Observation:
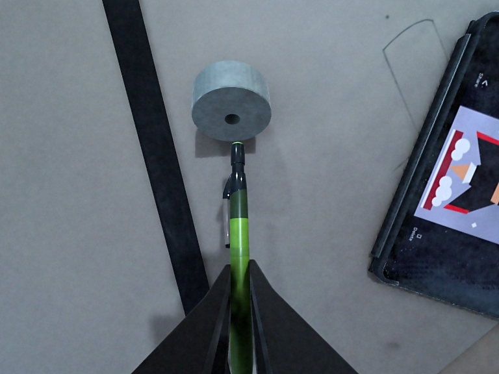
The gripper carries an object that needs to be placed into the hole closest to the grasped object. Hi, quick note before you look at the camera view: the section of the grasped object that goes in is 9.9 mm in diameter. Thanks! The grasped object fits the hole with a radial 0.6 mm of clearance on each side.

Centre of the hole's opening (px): (232, 119)
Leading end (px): (237, 144)
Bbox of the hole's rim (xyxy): [224, 113, 240, 124]
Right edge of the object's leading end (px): (243, 144)
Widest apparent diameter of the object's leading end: 12 px
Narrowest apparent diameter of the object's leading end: 6 px
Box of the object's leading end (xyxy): [231, 141, 243, 147]
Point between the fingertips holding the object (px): (240, 270)
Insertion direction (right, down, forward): [-0.07, -0.94, 0.34]
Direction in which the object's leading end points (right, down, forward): [-0.04, -0.96, 0.29]
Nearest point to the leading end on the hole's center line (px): (233, 142)
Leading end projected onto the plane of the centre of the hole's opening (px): (236, 121)
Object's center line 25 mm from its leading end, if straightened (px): (239, 177)

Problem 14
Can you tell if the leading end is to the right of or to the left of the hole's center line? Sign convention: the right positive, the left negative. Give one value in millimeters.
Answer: 3

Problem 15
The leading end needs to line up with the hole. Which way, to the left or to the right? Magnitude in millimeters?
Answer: Left, 3 mm

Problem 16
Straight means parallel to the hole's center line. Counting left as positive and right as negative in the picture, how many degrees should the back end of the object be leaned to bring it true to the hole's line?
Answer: -1.8°

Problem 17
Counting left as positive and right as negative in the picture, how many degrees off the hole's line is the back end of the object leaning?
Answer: 1.8°

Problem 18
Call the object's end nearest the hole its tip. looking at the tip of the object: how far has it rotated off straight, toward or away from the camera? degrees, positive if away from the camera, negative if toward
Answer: -3.0°

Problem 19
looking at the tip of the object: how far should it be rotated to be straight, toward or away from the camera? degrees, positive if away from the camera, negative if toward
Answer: +3.0°

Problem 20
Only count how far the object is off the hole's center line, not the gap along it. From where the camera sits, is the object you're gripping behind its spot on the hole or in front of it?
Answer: Behind
